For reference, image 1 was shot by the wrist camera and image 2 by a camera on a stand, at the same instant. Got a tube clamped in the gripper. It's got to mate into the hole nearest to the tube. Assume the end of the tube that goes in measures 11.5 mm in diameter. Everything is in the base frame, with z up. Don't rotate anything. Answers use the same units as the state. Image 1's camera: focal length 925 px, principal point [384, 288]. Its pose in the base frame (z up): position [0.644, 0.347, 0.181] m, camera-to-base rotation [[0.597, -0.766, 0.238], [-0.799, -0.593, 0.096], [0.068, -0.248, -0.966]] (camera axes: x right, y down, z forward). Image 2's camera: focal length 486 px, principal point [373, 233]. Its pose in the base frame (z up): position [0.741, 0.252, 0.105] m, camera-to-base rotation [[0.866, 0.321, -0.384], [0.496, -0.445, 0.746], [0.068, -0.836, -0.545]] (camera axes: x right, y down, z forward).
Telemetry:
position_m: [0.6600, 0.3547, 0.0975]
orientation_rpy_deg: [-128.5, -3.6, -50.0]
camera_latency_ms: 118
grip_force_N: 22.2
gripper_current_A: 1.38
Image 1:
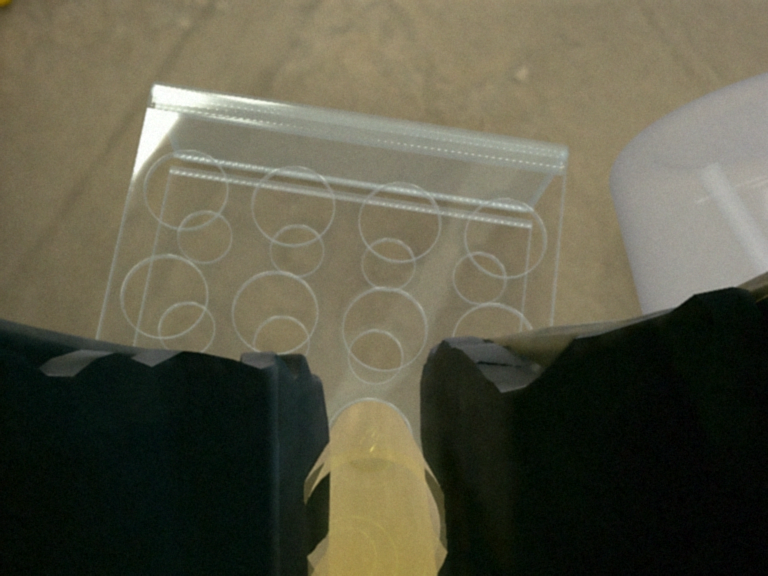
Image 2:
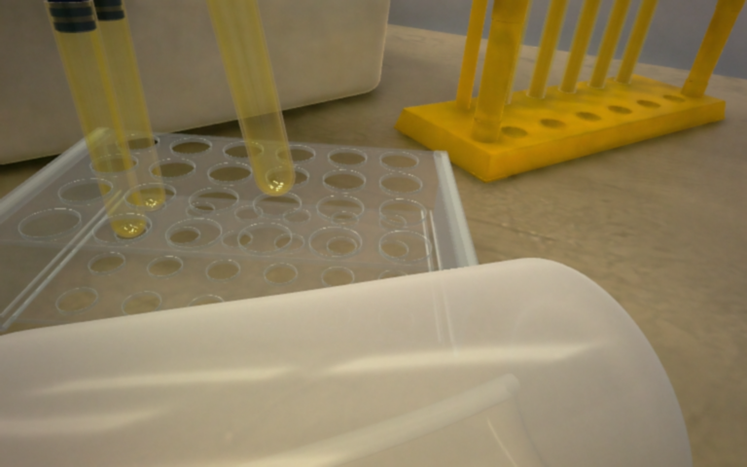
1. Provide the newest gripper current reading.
1.38 A
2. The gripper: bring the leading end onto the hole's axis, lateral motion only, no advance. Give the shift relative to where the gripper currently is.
[-0.0005, -0.0005, 0.0000]
